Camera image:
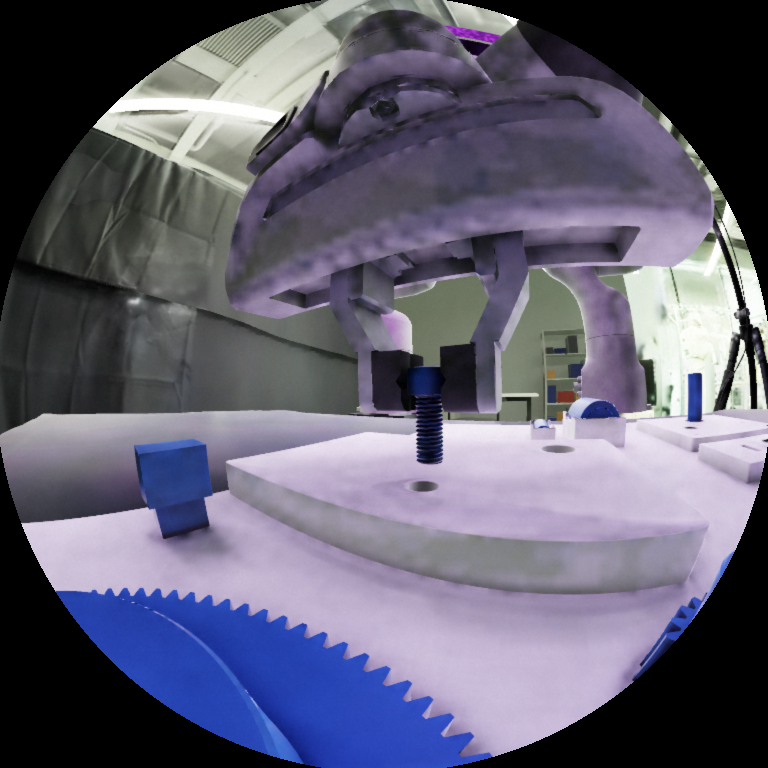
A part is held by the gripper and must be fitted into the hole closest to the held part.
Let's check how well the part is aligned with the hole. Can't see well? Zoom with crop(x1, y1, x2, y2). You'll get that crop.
crop(320, 330, 510, 520)
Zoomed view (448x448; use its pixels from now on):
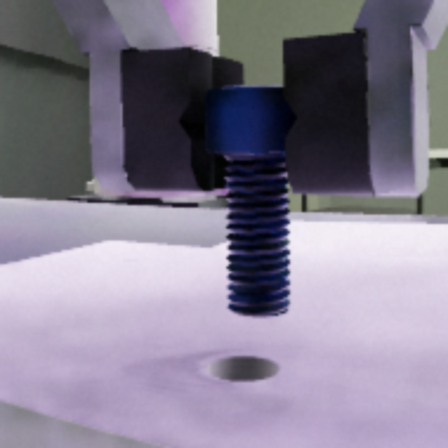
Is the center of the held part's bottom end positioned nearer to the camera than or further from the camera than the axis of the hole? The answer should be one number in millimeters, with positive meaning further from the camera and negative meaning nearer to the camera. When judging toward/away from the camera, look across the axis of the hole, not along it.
+4
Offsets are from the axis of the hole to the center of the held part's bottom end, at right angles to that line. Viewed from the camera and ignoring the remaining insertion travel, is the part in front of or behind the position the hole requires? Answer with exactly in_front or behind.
behind
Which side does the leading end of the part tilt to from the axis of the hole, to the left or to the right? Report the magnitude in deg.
0°
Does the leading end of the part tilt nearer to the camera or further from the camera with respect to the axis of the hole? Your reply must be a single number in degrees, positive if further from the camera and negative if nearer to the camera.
+1
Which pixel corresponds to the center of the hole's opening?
[243, 367]
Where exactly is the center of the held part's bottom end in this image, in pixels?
[258, 309]
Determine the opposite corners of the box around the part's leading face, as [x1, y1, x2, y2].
[227, 301, 290, 318]
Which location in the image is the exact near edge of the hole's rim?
[242, 380]
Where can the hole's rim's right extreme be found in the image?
[279, 367]
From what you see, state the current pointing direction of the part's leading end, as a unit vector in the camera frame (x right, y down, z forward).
[0.01, 1.00, -0.01]
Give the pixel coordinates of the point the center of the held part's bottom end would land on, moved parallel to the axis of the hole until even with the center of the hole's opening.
[257, 357]
